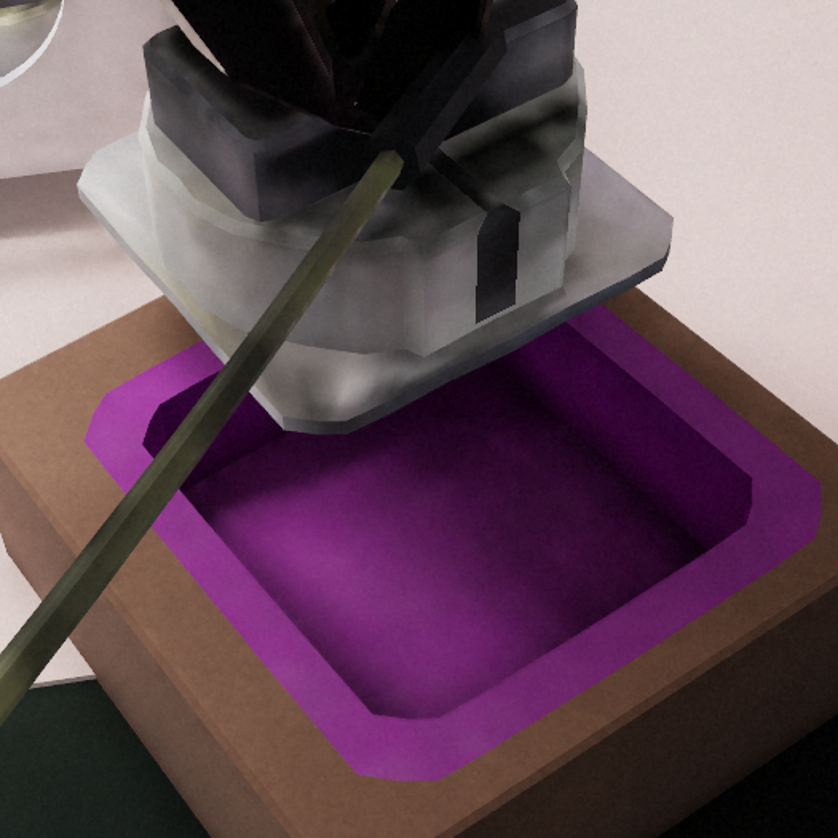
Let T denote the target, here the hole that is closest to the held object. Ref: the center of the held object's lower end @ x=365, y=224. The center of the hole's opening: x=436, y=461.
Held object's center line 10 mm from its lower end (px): x=362, y=150
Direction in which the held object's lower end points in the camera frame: [0.10, 0.65, 0.75]
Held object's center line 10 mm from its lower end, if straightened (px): x=361, y=150
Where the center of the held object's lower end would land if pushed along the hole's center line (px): x=370, y=337

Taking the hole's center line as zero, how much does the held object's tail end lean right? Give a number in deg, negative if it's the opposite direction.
1

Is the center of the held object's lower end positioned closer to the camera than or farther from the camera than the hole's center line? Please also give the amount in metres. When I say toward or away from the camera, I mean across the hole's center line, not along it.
Farther, 0.019 m

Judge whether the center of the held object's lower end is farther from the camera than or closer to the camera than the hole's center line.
Farther

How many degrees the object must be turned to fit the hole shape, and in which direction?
2° counterclockwise

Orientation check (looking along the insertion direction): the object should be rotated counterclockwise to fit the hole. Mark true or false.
True

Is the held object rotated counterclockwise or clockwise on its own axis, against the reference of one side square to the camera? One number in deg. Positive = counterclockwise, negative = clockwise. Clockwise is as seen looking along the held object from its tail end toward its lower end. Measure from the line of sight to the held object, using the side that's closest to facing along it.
33

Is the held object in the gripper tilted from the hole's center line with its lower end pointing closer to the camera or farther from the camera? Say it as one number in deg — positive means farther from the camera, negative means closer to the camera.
0
